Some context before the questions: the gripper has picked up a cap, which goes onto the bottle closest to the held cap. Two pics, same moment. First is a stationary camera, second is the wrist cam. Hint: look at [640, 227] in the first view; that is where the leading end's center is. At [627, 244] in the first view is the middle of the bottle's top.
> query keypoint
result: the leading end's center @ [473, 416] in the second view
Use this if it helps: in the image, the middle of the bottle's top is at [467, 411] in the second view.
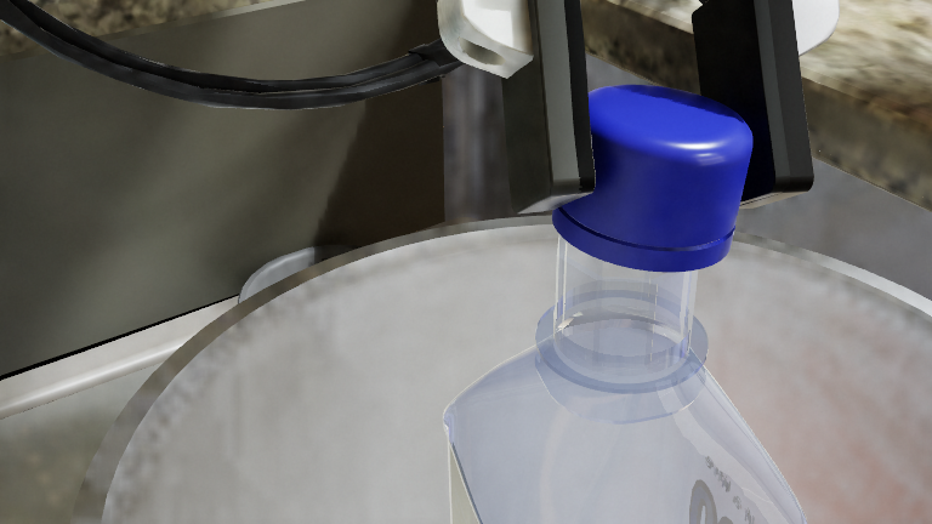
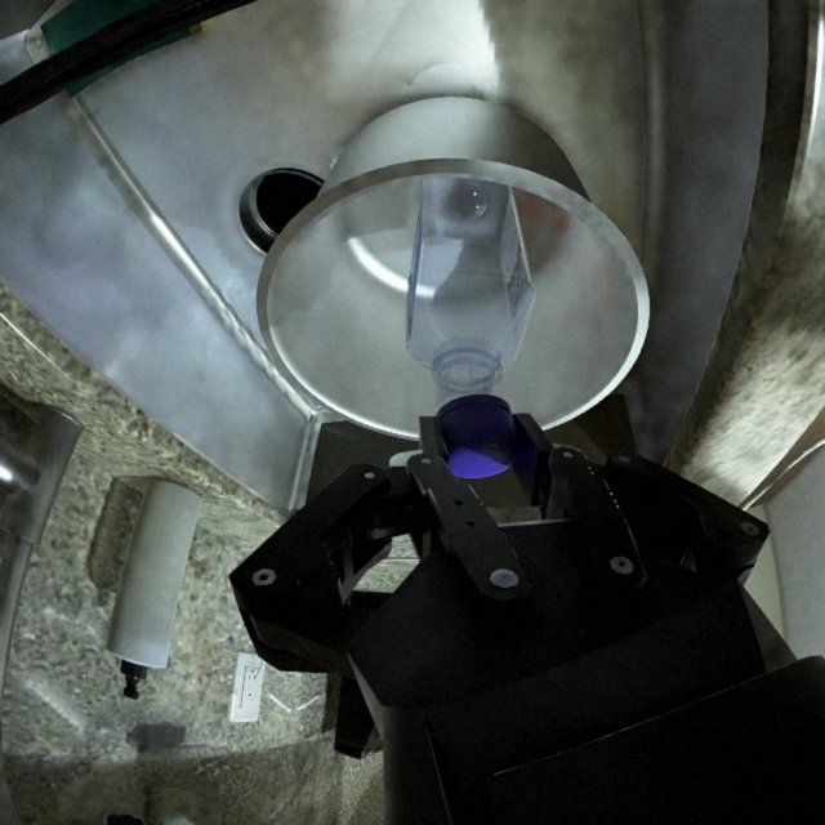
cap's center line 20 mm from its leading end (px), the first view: [661, 122]
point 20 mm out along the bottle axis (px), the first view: [634, 141]
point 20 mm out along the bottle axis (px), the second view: [466, 453]
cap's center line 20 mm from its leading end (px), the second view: [479, 459]
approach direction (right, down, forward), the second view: [0.08, -0.84, 0.54]
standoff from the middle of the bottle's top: 2.7 mm
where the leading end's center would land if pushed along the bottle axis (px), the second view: [473, 411]
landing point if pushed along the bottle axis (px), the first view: [639, 240]
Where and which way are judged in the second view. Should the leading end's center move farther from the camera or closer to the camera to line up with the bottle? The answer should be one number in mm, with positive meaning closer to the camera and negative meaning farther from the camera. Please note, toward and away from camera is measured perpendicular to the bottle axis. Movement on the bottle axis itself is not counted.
-0.2
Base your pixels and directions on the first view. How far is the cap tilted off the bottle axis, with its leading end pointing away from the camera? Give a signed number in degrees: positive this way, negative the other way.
-3
